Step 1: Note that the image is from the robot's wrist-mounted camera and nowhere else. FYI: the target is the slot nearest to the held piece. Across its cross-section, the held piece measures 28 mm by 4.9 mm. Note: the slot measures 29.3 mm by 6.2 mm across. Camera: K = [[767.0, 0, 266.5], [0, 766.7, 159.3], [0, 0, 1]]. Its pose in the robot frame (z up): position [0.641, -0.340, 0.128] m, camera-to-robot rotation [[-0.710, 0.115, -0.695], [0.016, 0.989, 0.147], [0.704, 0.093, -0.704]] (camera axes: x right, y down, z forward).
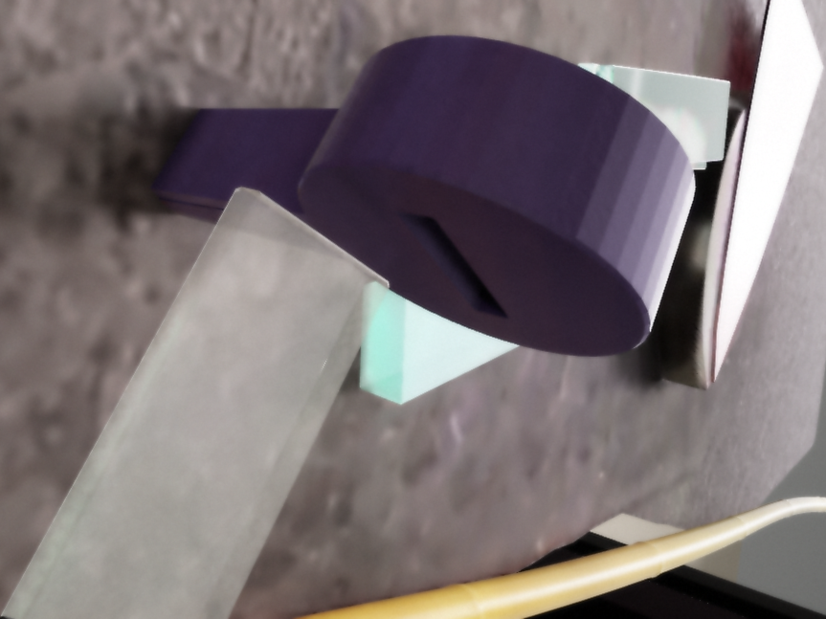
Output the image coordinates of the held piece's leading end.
(318, 236)
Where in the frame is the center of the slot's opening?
(456, 268)
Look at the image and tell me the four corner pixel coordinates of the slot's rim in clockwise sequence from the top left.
(394, 211), (433, 217), (510, 319), (474, 309)
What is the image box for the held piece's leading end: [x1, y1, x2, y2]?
[236, 184, 392, 284]
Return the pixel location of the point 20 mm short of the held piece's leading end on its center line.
(249, 371)
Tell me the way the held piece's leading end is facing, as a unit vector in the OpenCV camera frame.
[0.47, -0.86, 0.21]
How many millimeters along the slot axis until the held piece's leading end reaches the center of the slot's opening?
7.7 mm
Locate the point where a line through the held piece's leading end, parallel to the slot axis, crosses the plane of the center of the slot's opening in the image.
(343, 189)
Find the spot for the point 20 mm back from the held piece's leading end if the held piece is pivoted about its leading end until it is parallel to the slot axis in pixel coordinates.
(248, 370)
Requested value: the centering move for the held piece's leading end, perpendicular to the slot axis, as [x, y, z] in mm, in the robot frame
[-13.6, 12.4, 9.9]
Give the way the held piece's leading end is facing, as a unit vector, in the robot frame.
[-0.58, -0.81, 0.10]
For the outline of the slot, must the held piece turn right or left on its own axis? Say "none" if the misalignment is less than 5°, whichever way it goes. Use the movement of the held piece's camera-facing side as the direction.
Right
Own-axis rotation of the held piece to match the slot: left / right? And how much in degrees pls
9° right
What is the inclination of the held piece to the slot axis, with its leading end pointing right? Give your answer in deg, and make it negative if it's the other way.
+1
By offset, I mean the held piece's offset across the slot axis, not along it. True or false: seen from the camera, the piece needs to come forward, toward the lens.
False
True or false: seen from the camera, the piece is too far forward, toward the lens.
True
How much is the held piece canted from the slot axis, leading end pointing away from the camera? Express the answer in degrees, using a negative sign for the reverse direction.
-9
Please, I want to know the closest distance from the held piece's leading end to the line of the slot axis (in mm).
20.8
